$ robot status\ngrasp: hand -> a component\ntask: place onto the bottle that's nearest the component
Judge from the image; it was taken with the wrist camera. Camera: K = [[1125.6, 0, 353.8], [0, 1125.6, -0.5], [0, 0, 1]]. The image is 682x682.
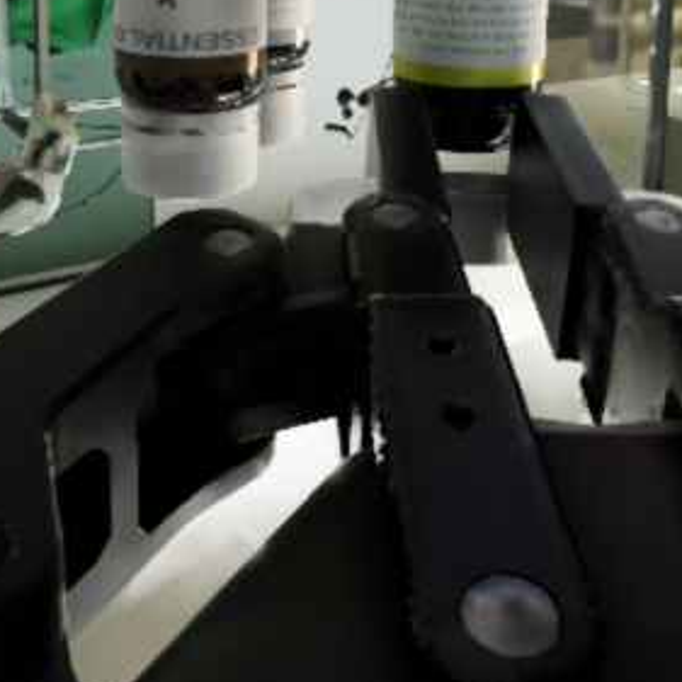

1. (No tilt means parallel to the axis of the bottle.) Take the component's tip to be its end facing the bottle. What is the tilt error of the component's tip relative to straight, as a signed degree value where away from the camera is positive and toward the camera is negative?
+17°

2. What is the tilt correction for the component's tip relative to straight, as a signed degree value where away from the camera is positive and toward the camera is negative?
-17°

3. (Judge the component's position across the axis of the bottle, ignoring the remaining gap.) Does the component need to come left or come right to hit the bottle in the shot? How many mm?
Right, 1.8 mm

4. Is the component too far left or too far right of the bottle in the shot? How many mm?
Left, 1.8 mm
